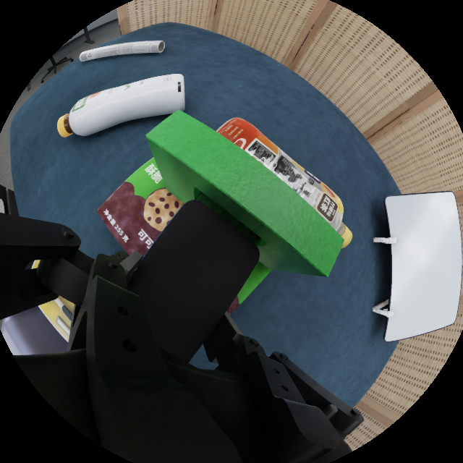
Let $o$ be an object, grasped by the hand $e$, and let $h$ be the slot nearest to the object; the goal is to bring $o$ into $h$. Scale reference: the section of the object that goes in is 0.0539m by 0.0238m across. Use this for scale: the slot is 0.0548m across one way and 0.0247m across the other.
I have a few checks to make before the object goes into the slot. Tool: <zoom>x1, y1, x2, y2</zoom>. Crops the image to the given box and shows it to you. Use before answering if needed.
<zoom>110, 130, 320, 340</zoom>
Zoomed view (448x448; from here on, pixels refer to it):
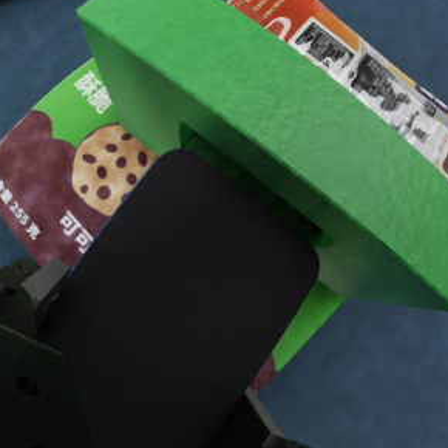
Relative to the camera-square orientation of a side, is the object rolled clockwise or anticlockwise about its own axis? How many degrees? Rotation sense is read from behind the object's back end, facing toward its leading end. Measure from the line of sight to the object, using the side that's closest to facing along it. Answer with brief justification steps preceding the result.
Across its leading end, its midline runs from x=184, y=151 to x=302, y=245
Square to the camera, that would run from x=182, y=156 to x=309, y=245
So it's rolled about 15° clockwise
So: clockwise, 15°
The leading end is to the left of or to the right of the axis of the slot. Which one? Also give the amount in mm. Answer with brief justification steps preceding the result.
Leading end at x=246, y=200, slot at x=252, y=190
Gap along the axis ≈ 4.3 mm
Pushed straight in, it lands at x=255, y=189
Its miss has a component of 1.5 px to the right
Scale that way ≈ 3.48 px/mm
Offset = 1.5 / 3.48 = 0.4 mm
So: right, 0.4 mm
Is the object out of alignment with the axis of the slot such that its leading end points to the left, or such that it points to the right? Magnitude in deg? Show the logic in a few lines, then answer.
Leading end at x=246, y=200
50 mm back along its center line: x=143, y=350
If it were straight, that would be at x=137, y=344
The difference has a component of 7.9 px to the right
At about 3.72 px/mm, that's 7.9 / 3.72 = 2.1 mm
Its back end leans asin(2.1 / 50) = 2° that way, so its leading end points to the left
So: left, 2°
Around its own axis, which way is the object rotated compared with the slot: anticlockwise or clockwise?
clockwise
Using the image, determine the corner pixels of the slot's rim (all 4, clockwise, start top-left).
x=178, y=118, x=340, y=244, x=311, y=249, x=179, y=147
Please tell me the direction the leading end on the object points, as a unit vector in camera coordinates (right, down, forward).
[0.55, -0.80, 0.24]
